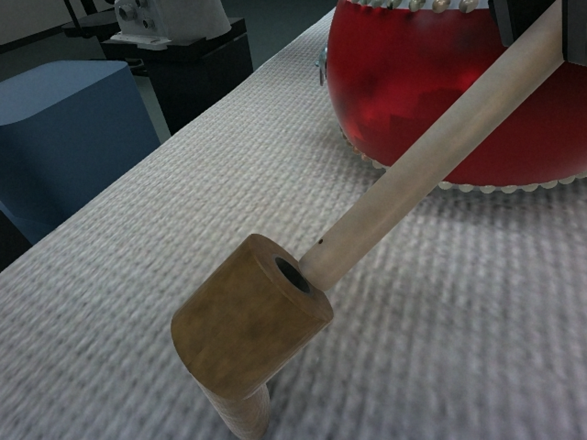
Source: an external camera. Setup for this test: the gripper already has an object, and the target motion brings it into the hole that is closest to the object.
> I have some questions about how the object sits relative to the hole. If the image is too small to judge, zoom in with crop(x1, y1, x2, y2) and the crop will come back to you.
crop(230, 150, 410, 330)
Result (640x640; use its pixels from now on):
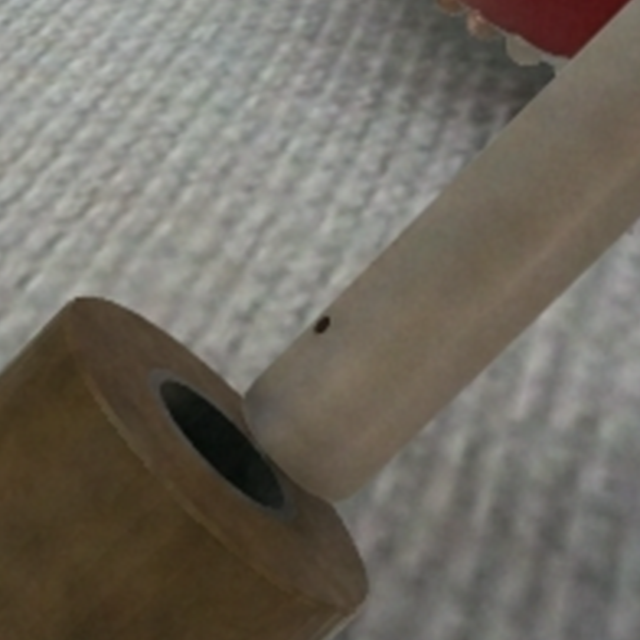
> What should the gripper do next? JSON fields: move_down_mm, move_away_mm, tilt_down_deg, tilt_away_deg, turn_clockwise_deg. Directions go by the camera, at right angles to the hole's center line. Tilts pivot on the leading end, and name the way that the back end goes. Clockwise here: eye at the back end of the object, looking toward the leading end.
{"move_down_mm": -5.4, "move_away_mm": -6.2, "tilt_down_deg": 1, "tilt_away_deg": 0, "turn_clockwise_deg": 0}
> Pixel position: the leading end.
[285, 456]
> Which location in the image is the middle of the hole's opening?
[222, 442]
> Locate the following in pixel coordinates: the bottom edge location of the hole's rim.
[282, 506]
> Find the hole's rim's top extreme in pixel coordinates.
[163, 379]
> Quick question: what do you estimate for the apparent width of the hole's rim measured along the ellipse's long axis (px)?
173 px
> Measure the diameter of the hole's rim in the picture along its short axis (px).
45 px
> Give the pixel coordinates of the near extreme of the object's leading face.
[273, 470]
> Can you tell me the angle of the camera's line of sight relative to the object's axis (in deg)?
77°
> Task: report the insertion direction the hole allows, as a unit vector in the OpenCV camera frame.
[-0.69, 0.70, 0.15]
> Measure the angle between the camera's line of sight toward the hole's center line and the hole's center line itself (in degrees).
75°
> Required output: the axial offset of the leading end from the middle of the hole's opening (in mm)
2 mm
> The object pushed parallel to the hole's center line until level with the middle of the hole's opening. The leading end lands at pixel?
[270, 470]
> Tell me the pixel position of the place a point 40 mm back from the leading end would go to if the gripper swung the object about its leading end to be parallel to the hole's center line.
[569, 181]
